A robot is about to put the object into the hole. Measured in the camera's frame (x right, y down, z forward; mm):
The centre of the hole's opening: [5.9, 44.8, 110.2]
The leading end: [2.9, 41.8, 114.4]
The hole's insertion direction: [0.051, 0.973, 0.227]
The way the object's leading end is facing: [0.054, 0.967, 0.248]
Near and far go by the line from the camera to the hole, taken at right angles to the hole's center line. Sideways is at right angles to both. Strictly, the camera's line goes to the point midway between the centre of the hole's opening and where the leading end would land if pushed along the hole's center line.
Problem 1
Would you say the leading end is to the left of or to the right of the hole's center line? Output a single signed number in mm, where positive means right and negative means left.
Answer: -2.9
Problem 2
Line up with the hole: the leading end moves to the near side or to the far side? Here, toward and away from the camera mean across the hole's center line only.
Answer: near side
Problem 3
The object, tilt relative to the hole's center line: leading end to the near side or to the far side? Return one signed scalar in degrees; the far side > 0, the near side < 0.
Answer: 1
